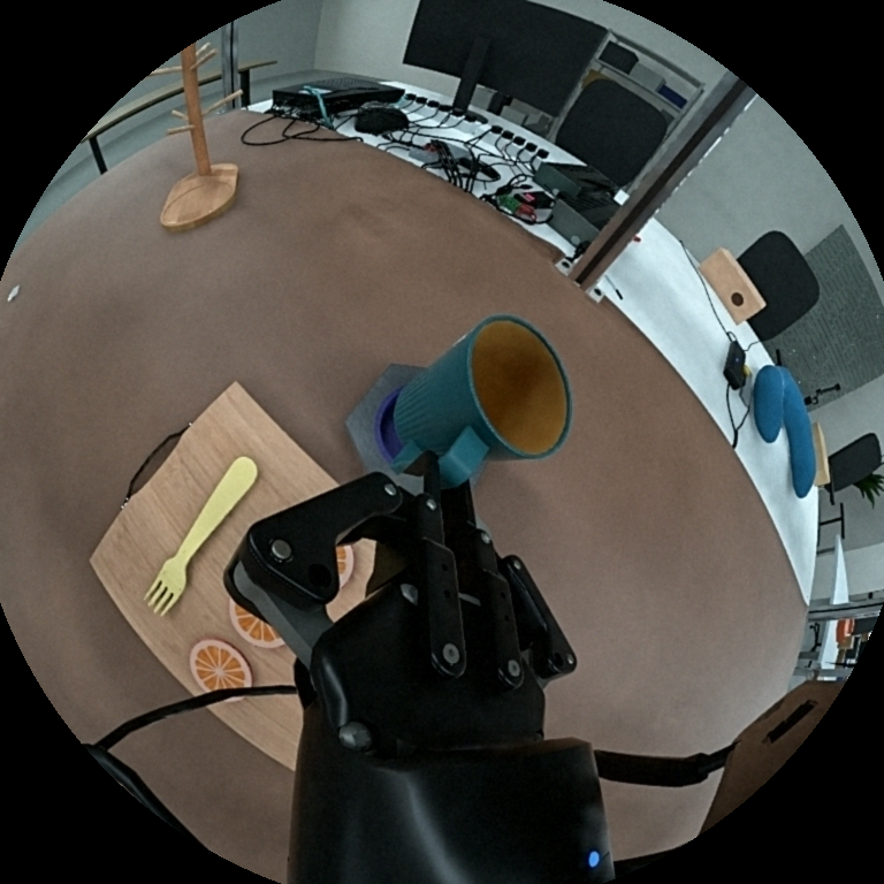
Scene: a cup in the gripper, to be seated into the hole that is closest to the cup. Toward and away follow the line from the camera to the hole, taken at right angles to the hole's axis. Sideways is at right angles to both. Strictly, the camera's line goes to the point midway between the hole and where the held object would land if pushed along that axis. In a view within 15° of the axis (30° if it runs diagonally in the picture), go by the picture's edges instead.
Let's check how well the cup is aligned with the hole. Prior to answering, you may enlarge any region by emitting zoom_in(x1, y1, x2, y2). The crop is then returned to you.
zoom_in(330, 270, 580, 520)
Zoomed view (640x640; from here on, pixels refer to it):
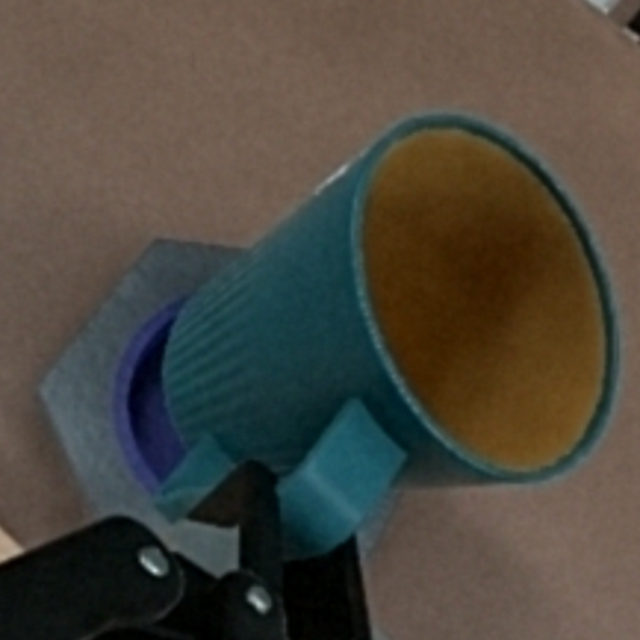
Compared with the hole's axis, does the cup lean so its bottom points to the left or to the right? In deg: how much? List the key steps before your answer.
Bottom at (266, 385)
50 mm back along its center line: (368, 343)
If it were straight, that would be at (311, 312)
The difference has a component of 66.2 px to the right
At about 4.04 px/mm, that's 66.2 / 4.04 = 16.4 mm
Its tail end leans asin(16.4 / 50) = 19° that way, so its bottom points to the left
=> left, 19°
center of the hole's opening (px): (247, 405)
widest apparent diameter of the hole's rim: 238 px
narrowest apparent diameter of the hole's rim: 218 px
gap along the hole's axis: 13.9 mm
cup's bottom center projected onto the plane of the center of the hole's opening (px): (256, 401)
